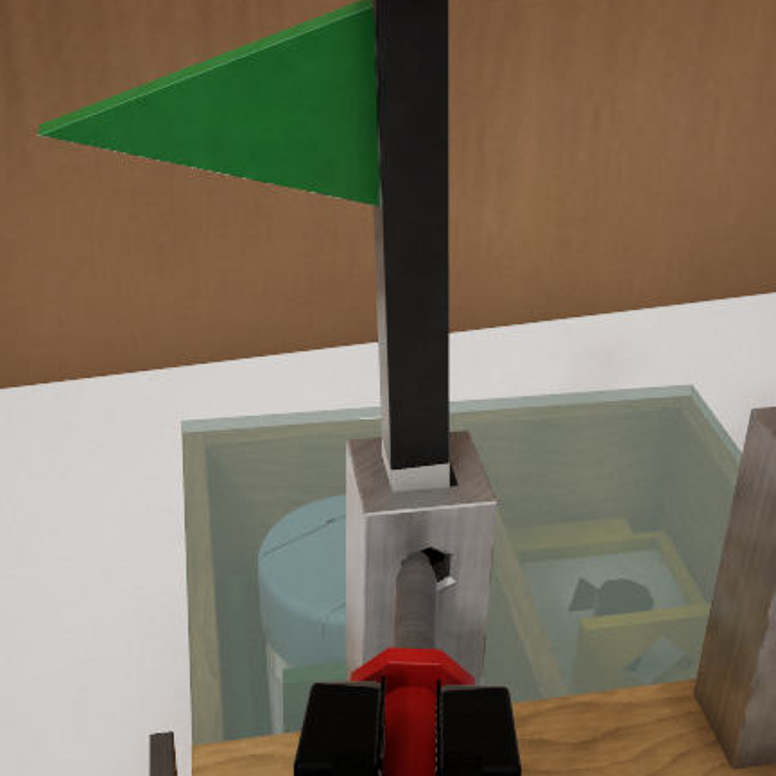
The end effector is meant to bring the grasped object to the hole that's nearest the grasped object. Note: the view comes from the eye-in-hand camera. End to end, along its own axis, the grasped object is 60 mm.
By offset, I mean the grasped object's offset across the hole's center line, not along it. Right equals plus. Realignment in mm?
1.2 mm

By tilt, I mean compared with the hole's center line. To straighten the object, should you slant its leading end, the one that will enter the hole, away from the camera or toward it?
toward

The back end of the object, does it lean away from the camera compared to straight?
No

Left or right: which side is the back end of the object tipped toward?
Left

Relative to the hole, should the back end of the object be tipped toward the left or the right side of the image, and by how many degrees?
Toward the right side, 12 degrees

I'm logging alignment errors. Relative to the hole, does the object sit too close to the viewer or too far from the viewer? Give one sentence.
It sits too close to the viewer.

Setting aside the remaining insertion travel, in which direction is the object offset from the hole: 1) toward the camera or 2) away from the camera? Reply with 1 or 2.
1

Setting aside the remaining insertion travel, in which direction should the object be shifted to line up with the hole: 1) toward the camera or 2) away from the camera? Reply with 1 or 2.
2
